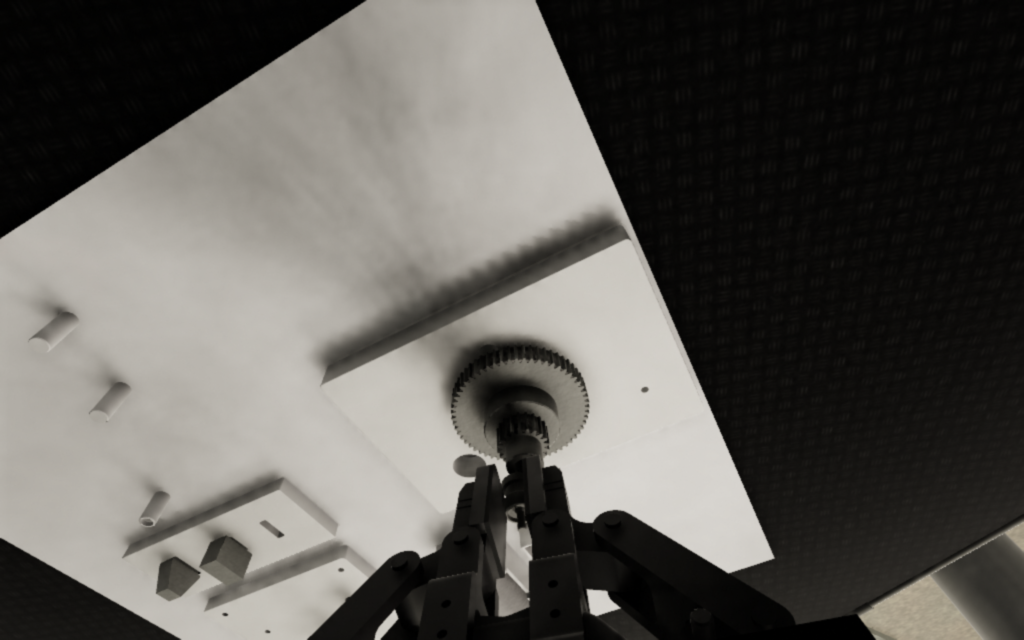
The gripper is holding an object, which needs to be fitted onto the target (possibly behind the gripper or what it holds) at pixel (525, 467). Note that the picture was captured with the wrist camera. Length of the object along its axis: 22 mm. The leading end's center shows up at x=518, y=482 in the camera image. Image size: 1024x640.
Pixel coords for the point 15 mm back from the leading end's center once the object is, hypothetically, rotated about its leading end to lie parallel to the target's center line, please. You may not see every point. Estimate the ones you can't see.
x=520, y=514
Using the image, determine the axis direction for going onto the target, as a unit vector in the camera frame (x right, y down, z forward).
[-0.05, -0.55, 0.84]
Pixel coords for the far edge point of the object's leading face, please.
x=519, y=493
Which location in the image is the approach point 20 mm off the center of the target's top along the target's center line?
x=529, y=508
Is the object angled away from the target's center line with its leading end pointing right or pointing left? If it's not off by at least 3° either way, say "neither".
neither
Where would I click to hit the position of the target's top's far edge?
x=526, y=480
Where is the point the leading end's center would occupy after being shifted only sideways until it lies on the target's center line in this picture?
x=525, y=472
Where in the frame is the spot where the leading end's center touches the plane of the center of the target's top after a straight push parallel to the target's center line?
x=517, y=477
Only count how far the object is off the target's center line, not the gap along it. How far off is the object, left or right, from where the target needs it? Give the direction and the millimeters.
3.4 mm left
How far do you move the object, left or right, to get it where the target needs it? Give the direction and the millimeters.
3.4 mm right
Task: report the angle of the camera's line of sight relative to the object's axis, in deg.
52
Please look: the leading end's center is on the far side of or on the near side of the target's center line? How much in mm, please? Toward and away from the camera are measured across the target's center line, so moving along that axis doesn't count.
5.8 mm to the far side
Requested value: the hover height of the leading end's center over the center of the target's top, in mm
2.7
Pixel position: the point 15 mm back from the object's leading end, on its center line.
x=520, y=514
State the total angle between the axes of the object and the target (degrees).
2
